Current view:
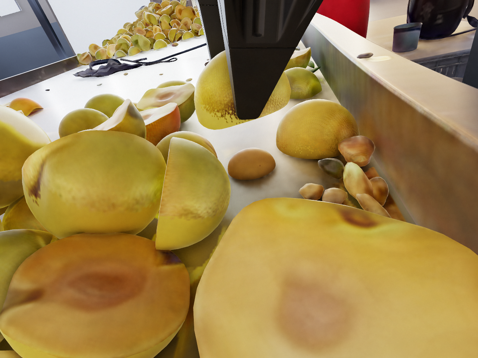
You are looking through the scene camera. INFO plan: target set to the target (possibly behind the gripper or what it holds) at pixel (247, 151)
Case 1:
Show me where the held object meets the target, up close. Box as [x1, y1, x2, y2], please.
[180, 60, 320, 200]
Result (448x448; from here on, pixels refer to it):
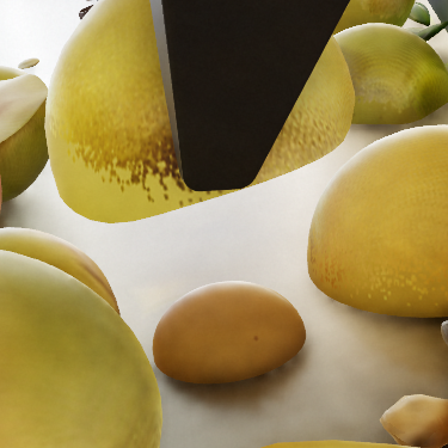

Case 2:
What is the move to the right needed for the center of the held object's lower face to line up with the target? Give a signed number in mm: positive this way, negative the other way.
-3.2

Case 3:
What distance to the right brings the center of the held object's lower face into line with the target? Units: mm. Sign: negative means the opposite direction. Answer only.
-3.2

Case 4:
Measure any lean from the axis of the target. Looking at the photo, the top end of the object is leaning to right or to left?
left

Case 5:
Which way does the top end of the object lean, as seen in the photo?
Left

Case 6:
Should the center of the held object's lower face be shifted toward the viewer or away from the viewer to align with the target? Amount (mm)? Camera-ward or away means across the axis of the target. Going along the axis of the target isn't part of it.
2.7 mm away

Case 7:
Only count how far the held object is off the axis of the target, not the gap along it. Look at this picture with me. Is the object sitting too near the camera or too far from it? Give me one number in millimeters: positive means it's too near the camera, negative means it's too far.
+2.7 mm
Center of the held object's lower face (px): (201, 144)
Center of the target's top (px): (216, 292)
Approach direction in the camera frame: [0.21, 0.80, 0.56]
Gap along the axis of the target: 33.3 mm
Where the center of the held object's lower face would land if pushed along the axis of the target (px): (232, 295)
